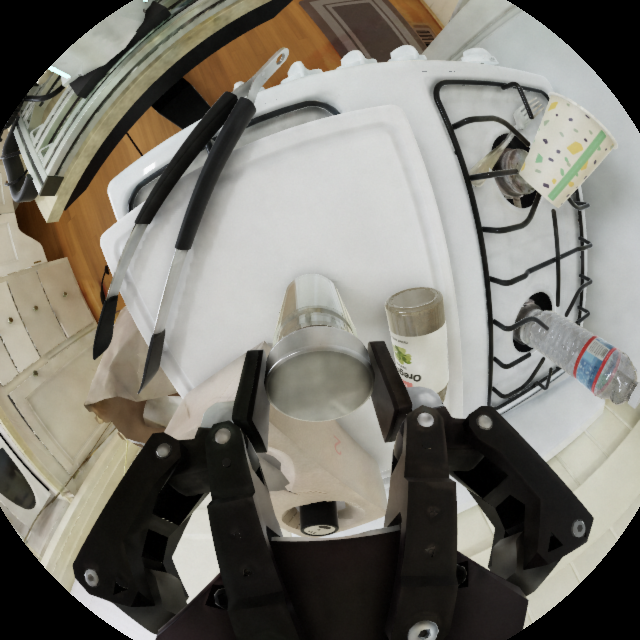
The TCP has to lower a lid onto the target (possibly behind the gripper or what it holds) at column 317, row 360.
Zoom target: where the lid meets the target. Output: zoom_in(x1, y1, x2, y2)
zoom_in(250, 300, 400, 450)
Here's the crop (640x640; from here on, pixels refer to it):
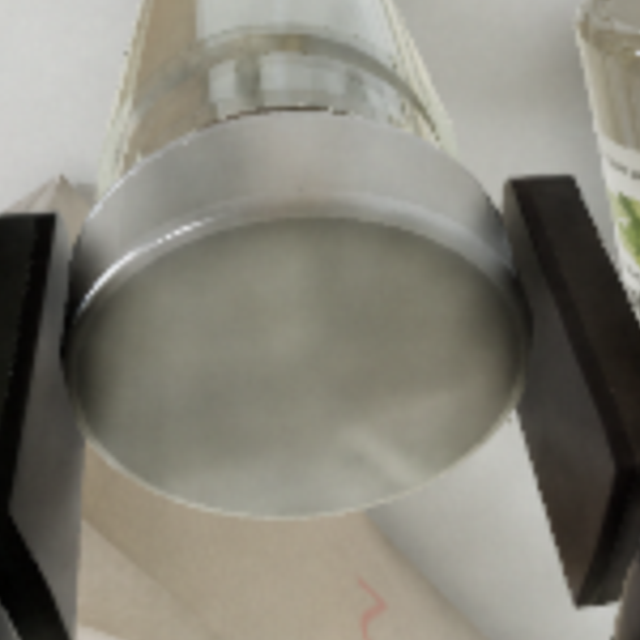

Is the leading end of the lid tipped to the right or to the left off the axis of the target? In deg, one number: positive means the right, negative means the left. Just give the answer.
0

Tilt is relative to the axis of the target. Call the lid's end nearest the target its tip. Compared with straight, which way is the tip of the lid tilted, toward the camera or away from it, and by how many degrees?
Toward the camera, 11°

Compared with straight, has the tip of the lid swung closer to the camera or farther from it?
closer
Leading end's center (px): (291, 293)
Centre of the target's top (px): (285, 258)
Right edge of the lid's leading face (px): (509, 269)
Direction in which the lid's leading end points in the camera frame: [-0.07, -0.54, 0.84]
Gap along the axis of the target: 0.007 m
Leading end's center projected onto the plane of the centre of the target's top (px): (287, 259)
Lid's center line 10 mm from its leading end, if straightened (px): (296, 350)
